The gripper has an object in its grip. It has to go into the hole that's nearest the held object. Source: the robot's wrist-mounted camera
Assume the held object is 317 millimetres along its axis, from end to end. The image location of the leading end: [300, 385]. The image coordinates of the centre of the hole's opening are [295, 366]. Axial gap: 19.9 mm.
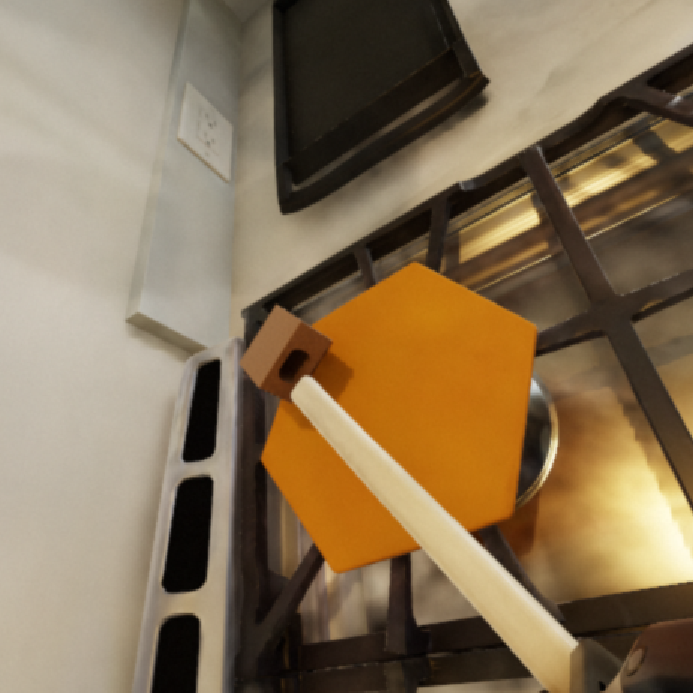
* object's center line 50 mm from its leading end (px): [352, 441]
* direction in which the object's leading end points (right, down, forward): [-0.55, -0.46, 0.69]
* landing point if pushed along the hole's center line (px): [287, 373]

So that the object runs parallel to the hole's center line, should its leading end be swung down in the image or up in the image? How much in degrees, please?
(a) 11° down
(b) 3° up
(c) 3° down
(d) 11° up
a

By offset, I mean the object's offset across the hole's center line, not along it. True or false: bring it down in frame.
False

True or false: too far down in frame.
True

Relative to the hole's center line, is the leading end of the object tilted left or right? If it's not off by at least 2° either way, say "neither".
left

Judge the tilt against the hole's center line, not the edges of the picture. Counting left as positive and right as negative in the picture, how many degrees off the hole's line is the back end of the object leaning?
-7°
